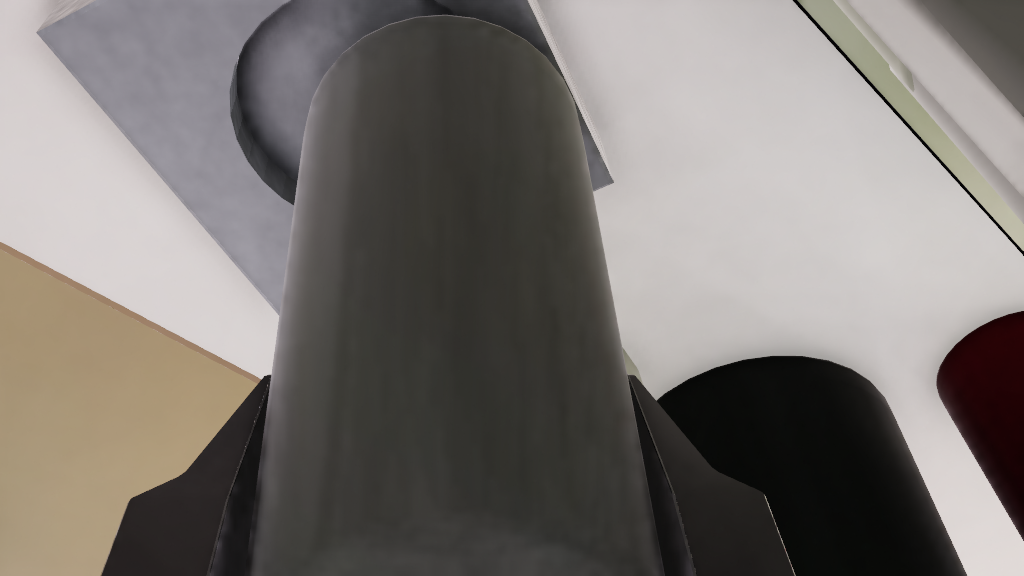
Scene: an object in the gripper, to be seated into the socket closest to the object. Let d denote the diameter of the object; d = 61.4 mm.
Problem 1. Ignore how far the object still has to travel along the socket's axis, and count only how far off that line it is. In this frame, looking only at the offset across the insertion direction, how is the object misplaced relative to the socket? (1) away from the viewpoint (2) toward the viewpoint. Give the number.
2
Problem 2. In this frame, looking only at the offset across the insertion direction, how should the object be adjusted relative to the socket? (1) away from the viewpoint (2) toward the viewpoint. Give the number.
1
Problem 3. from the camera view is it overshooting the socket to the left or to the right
to the right
